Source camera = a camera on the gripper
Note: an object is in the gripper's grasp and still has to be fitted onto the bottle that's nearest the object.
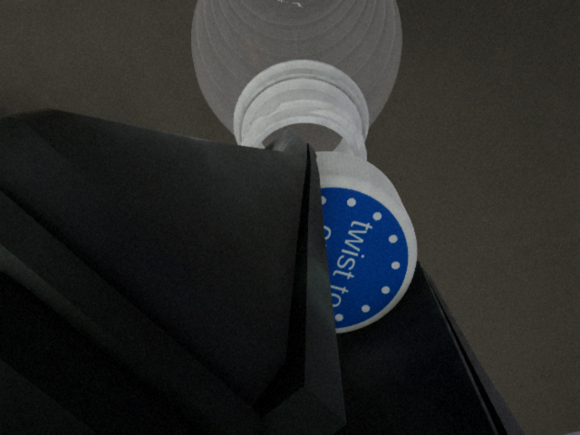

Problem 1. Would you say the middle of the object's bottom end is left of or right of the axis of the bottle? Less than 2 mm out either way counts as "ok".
Right
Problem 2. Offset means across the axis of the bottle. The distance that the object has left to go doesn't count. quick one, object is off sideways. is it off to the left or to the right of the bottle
to the right
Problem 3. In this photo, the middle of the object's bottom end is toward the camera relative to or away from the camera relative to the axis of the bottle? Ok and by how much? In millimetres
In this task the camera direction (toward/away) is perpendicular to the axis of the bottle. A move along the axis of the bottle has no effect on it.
Away, 4.1 mm
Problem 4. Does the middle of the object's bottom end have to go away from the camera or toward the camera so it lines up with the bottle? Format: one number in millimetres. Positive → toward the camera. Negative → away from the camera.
4.1
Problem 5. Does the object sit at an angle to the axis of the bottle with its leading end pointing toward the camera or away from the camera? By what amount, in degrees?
Away, 16°
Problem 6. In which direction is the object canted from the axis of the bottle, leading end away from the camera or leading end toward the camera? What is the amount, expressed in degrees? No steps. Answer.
Away, 16°
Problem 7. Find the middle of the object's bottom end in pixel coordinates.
(325, 227)
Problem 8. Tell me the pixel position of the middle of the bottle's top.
(303, 170)
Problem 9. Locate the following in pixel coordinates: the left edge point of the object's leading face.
(247, 235)
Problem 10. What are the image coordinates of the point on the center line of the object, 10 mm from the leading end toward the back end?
(328, 248)
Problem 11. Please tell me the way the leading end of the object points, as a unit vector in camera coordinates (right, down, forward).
[0.00, -0.35, 0.94]
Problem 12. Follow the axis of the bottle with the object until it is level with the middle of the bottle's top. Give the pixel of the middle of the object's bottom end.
(320, 185)
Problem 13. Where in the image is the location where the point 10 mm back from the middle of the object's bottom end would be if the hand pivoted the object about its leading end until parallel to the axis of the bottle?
(329, 261)
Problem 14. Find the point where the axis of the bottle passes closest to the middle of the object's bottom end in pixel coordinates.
(307, 212)
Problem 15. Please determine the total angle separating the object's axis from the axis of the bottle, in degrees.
16°
